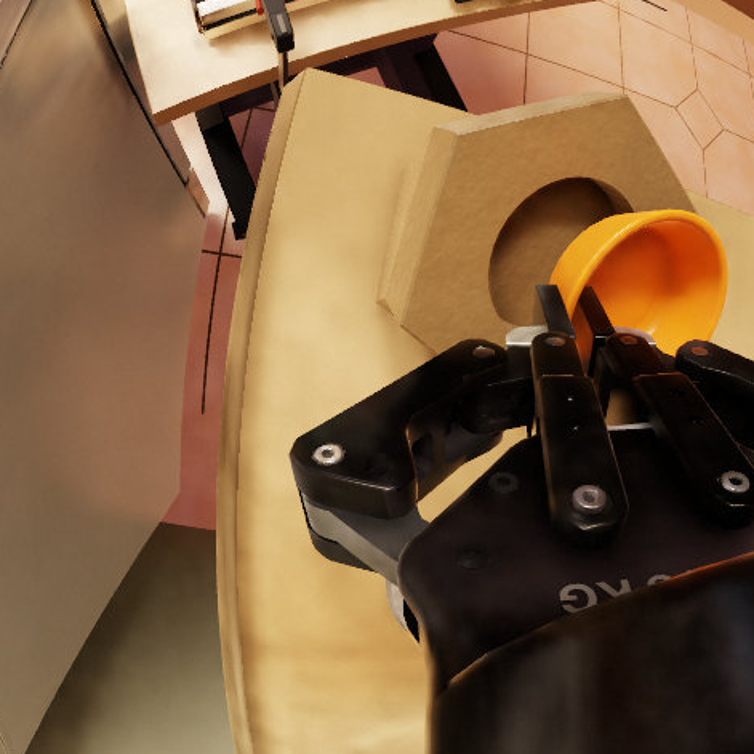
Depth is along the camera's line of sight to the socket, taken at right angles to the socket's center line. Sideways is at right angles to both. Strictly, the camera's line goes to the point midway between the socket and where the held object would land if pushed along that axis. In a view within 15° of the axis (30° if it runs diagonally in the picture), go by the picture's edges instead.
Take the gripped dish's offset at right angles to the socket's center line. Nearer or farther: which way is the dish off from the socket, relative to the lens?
Farther
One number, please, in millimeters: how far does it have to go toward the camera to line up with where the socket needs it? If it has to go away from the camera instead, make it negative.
+9.1 mm
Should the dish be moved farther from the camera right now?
No
